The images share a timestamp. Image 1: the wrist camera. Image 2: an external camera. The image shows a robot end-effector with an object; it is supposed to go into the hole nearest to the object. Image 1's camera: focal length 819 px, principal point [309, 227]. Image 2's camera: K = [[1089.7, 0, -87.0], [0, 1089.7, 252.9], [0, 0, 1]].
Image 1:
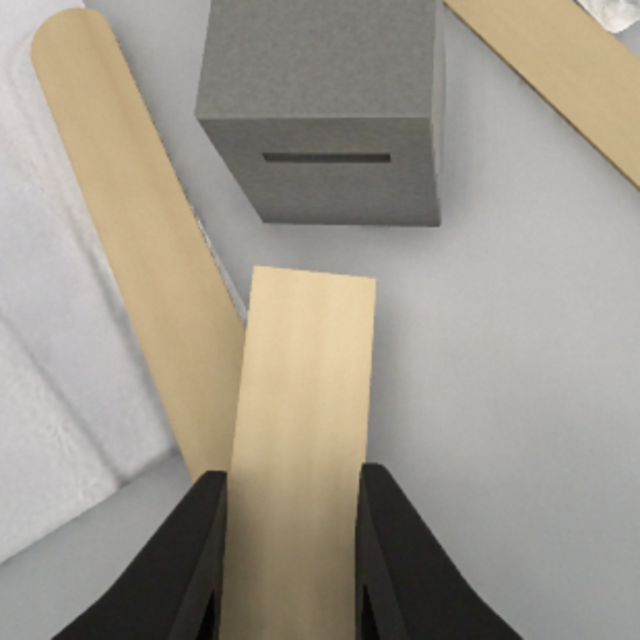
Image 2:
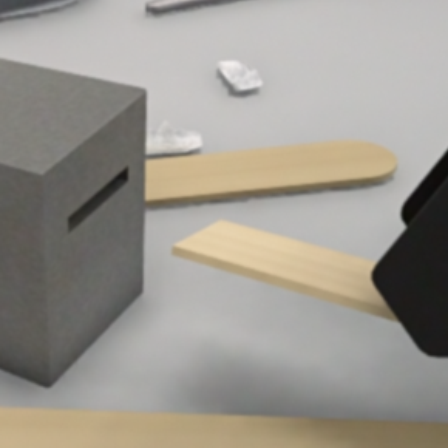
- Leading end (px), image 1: [314, 273]
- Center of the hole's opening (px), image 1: [326, 158]
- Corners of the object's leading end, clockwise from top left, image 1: [253, 265], [376, 278], [374, 281], [253, 268]
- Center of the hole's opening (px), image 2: [99, 198]
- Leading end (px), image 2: [197, 236]
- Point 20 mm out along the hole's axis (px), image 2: [205, 228]
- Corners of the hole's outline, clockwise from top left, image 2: [67, 217], [128, 165], [128, 181], [68, 234]
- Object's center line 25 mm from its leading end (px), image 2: [347, 279]
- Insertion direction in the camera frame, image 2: [-0.78, -0.27, 0.56]
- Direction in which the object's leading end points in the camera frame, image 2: [-0.78, -0.27, 0.56]
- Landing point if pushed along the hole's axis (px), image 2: [97, 208]
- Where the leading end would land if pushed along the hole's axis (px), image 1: [324, 162]
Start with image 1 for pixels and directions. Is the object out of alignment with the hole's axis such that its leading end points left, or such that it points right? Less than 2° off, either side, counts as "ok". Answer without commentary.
ok
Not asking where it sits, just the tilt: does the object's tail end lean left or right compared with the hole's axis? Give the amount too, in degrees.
Right, 0.2°
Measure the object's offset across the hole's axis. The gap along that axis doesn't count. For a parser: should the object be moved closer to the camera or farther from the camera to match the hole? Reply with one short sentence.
It should be moved closer to the camera.
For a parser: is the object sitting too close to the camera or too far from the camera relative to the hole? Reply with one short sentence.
It is too far from the camera.
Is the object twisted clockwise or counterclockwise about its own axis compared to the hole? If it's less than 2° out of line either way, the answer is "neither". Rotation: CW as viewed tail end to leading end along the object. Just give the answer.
Clockwise
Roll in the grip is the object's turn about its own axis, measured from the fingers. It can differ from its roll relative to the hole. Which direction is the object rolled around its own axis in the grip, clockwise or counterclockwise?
Clockwise
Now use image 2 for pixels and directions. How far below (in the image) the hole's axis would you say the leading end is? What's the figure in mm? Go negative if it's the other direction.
1.7
